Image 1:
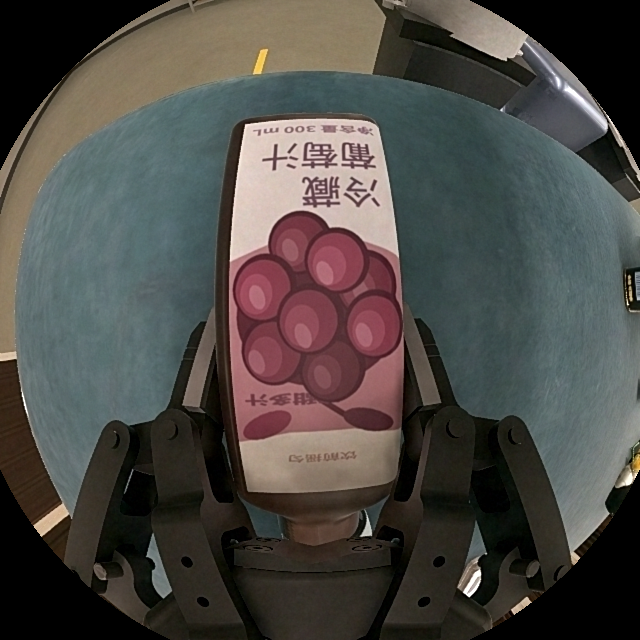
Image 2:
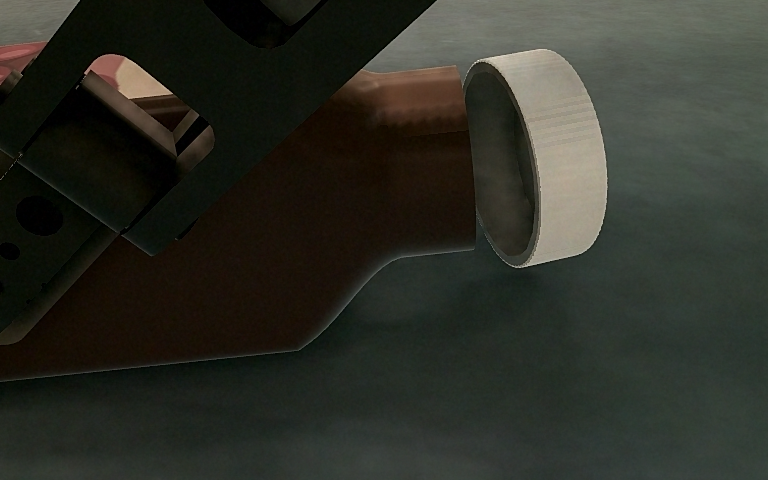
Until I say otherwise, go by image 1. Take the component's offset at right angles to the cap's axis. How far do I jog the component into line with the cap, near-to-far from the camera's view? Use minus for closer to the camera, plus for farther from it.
+2.8 mm
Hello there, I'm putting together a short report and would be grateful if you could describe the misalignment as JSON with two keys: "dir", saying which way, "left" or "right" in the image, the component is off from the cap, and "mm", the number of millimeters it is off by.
{"dir": "left", "mm": 1.3}
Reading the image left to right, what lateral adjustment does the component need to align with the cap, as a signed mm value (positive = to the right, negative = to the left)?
+1.3 mm
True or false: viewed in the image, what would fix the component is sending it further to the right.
True
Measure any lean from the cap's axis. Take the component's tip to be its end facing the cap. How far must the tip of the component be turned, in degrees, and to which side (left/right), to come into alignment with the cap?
14 degrees, right
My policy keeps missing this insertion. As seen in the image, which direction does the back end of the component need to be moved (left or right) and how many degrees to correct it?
Left, 14 degrees
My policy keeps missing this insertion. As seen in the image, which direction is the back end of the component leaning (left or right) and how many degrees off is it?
Right, 14 degrees
